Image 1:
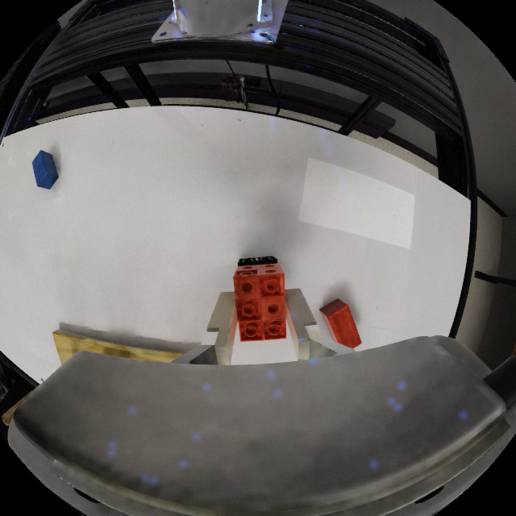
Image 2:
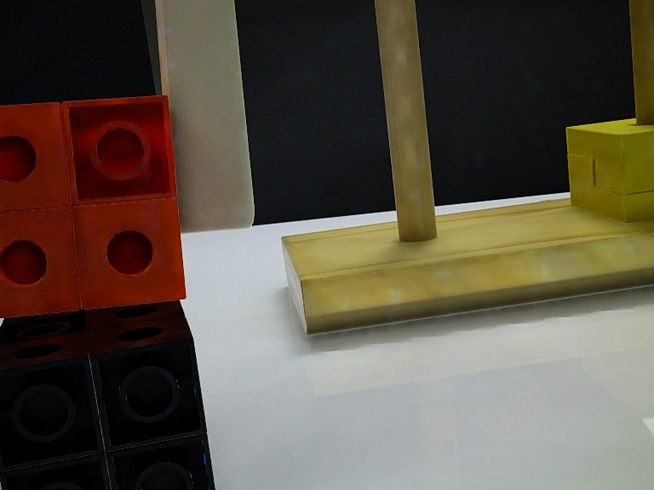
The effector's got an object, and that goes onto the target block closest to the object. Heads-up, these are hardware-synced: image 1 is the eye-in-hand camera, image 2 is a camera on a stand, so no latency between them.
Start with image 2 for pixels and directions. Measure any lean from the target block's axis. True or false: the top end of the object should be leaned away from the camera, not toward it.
False
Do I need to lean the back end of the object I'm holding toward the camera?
Yes.
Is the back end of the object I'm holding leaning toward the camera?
No.
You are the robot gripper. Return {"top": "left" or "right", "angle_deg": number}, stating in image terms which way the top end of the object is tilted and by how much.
{"top": "right", "angle_deg": 4}
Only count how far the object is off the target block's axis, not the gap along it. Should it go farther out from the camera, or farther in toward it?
Farther in toward the camera, 3.2 mm.
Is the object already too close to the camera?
No
